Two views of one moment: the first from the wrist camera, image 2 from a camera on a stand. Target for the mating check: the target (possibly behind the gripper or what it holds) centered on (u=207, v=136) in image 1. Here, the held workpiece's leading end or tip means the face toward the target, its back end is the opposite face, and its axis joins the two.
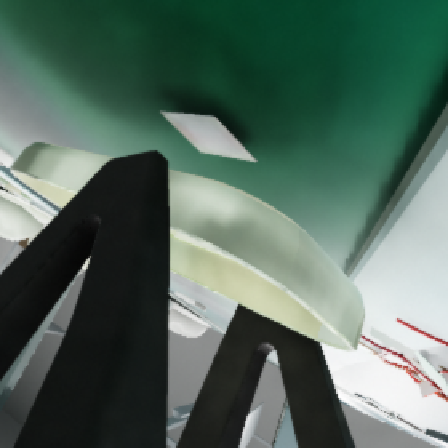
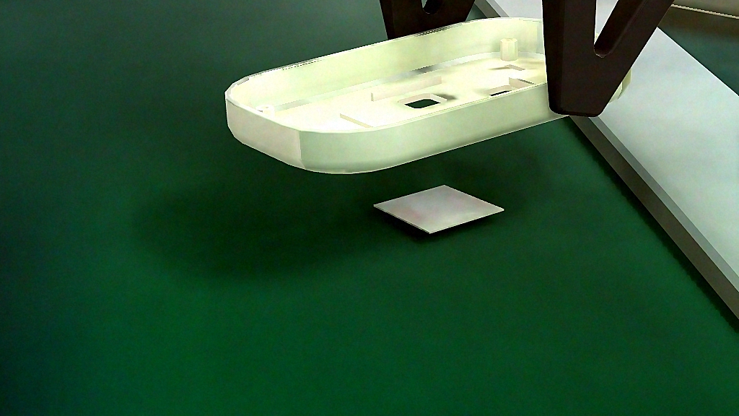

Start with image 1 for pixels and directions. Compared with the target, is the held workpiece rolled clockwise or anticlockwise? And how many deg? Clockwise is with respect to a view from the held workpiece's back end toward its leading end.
0°

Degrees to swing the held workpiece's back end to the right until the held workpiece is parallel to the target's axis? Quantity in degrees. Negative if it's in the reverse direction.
1

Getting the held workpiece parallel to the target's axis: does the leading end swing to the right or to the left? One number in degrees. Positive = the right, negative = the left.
-1

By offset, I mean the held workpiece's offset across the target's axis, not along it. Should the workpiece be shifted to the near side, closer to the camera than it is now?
No

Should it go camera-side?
No.

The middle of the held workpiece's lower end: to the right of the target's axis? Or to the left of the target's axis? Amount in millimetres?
1.0 mm left

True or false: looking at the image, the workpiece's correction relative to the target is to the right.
True

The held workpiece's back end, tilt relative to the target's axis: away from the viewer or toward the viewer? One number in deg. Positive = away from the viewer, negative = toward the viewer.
-1

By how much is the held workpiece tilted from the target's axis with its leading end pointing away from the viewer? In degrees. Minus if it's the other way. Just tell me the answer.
1
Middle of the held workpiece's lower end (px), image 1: [168, 205]
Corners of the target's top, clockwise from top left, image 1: [159, 112], [214, 116], [256, 162], [200, 153]
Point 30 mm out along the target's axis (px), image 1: [158, 232]
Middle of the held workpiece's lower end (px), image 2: [433, 112]
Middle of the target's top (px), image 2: [437, 207]
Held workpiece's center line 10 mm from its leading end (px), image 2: [431, 72]
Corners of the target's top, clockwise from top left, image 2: [372, 205], [444, 183], [503, 209], [429, 232]
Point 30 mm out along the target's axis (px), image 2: [434, 90]
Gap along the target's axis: 23.3 mm
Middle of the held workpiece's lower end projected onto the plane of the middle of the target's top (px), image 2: [435, 202]
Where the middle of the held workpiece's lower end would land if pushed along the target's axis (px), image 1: [205, 132]

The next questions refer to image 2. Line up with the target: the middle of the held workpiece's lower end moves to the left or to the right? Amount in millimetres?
0.5 mm right

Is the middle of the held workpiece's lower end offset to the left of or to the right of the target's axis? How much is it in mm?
0.5 mm left
